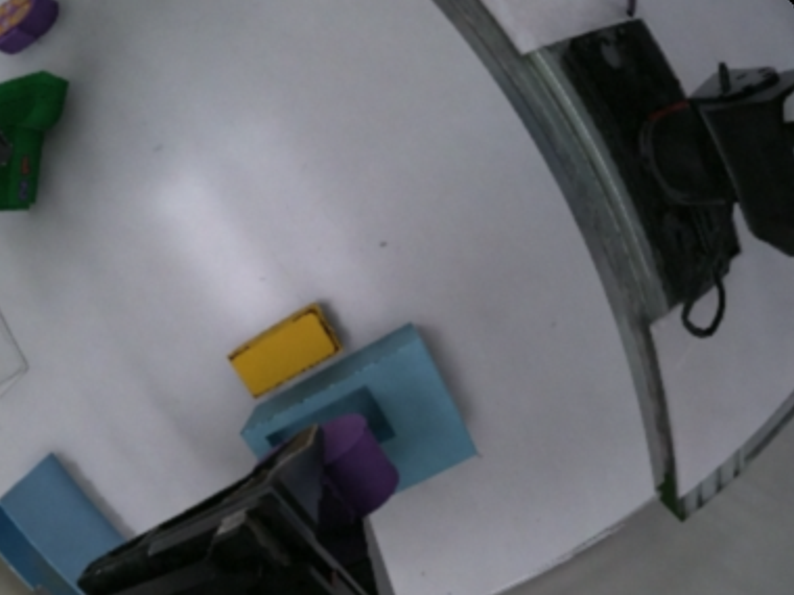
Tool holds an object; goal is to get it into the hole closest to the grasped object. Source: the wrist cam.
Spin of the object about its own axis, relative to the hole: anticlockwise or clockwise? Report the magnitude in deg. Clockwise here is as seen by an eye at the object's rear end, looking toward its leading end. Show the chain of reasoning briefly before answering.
Across its leading end, its midline runs from (297, 465) to (363, 438)
Matched to the hole, that would run from (297, 464) to (363, 438)
So it's rolled about 0°
Answer: 0 degrees

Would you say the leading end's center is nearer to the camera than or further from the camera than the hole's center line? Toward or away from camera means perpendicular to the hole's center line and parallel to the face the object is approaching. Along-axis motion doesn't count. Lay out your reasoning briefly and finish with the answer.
Leading end at (329, 452), hole at (329, 436)
Gap along the axis ≈ 28.4 mm
Pushed straight in, it lands at (332, 427)
Its miss has a component of 9.8 px nearer to the camera
Scale that way ≈ 1.55 px/mm
Offset = 9.8 / 1.55 = 6.3 mm
Answer: Nearer

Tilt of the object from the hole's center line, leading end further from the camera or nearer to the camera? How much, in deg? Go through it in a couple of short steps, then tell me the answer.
Leading end at (329, 452)
10 mm back along its center line: (325, 464)
If it were straight, that would be at (327, 462)
The difference has a component of 1.9 px further from the camera
At about 1.75 px/mm, that's 1.9 / 1.75 = 1.1 mm
Its rear end leans asin(1.1 / 10) = 6° that way, so its leading end points nearer to the camera
Answer: Nearer, 6 degrees

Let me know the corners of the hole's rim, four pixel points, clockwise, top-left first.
(264, 436), (366, 384), (396, 435), (297, 482)

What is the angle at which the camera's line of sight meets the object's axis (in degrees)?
37 degrees

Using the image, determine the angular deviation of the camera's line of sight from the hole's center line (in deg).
28 degrees

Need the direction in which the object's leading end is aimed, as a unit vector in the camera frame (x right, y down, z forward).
[0.15, -0.40, 0.90]

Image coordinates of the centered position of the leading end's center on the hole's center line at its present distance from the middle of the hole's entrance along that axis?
(326, 462)
